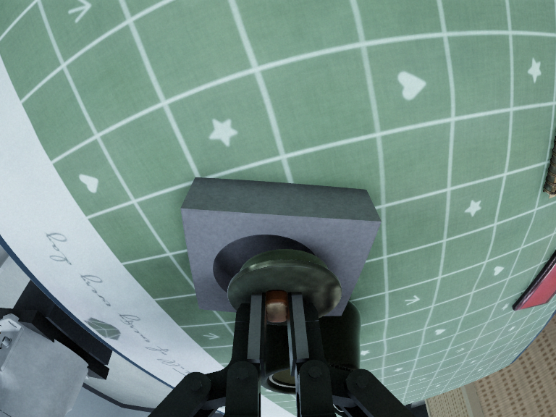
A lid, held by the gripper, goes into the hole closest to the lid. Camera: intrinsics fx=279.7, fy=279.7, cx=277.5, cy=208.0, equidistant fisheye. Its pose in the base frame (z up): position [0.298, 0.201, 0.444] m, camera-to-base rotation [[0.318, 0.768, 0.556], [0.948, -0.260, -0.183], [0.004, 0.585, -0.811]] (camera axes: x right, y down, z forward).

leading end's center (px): (284, 278)
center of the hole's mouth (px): (266, 275)
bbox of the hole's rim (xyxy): [212, 234, 320, 305]
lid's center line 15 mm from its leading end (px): (284, 301)
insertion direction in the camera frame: [0.00, -0.59, 0.81]
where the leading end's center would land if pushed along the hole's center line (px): (284, 273)
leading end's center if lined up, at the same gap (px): (266, 279)
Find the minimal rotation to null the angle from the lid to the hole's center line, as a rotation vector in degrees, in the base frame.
[-1, -4, 0]
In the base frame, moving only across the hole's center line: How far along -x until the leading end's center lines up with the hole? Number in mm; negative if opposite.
2
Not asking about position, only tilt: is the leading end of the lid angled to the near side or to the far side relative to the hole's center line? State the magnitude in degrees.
near side, 4°
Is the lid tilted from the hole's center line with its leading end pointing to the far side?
no
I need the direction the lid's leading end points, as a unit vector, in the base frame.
[-0.06, 0.02, -1.00]
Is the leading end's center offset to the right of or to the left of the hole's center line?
right
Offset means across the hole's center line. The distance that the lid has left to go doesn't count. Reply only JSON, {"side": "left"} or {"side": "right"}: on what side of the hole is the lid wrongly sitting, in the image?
{"side": "right"}
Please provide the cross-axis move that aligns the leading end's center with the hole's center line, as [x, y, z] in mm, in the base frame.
[-2.0, -9.6, 0.0]
